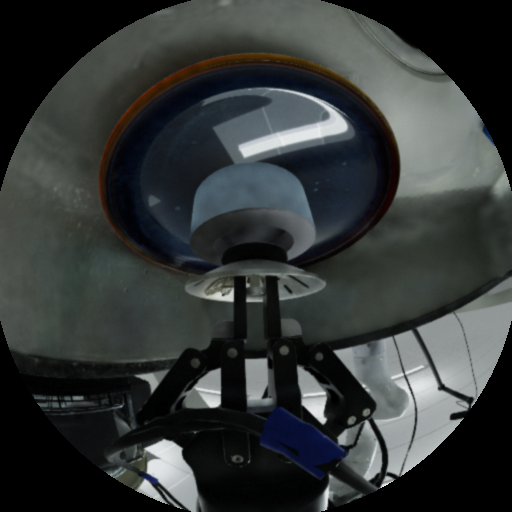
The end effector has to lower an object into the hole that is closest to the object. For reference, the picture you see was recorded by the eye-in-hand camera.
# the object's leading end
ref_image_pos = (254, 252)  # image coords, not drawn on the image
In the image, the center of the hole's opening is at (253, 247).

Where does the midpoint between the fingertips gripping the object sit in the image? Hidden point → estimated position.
(254, 283)

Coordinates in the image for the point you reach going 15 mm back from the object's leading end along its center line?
(254, 275)

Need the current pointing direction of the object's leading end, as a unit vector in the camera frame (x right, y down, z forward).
[-0.03, -0.93, 0.37]

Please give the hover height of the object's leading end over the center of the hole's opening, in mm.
2

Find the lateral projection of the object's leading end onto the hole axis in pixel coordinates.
(254, 251)

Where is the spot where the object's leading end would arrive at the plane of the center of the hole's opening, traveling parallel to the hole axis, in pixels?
(253, 249)

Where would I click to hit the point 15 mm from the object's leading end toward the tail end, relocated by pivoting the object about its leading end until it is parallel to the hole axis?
(256, 275)

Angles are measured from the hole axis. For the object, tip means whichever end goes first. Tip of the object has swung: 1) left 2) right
2

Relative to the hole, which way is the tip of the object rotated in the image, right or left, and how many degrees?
Right, 3 degrees

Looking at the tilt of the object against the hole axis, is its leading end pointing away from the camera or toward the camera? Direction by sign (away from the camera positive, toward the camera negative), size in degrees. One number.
-1
